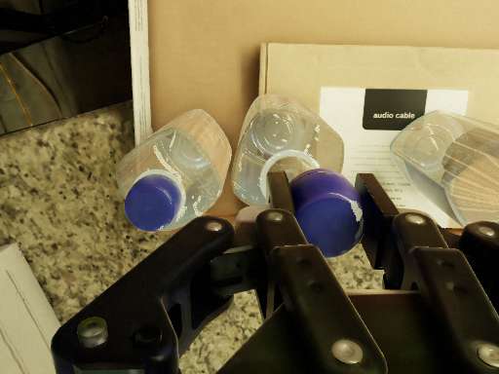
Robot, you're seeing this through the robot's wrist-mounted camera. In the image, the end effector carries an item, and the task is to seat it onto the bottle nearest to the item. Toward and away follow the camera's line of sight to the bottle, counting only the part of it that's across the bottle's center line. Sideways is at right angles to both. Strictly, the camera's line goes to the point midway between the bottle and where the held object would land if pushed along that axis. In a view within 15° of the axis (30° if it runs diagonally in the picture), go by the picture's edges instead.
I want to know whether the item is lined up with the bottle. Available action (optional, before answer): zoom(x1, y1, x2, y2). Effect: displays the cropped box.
zoom(240, 120, 390, 270)
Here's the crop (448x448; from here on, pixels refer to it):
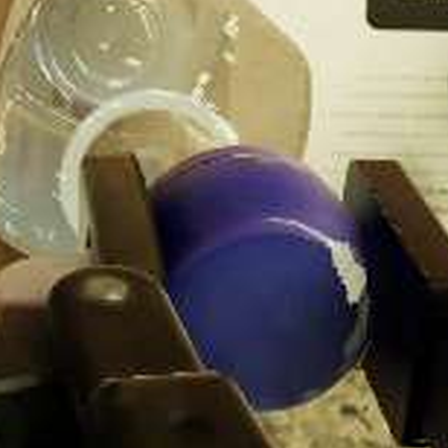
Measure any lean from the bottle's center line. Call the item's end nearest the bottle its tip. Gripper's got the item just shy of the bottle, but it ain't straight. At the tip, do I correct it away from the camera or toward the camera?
Away
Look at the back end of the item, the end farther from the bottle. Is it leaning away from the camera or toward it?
Away
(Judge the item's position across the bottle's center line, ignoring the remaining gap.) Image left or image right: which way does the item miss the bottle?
Image right
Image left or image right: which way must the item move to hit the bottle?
Image left
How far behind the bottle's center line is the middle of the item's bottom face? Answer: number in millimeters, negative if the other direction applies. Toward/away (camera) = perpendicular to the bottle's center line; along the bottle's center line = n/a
-4
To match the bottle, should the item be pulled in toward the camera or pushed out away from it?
Pushed out
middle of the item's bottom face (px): [232, 242]
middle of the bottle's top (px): [161, 213]
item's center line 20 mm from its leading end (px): [261, 317]
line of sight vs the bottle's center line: 18°
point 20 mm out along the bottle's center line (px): [172, 254]
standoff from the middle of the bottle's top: 34 mm
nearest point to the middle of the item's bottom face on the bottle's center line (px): [181, 288]
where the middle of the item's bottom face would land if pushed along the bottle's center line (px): [203, 174]
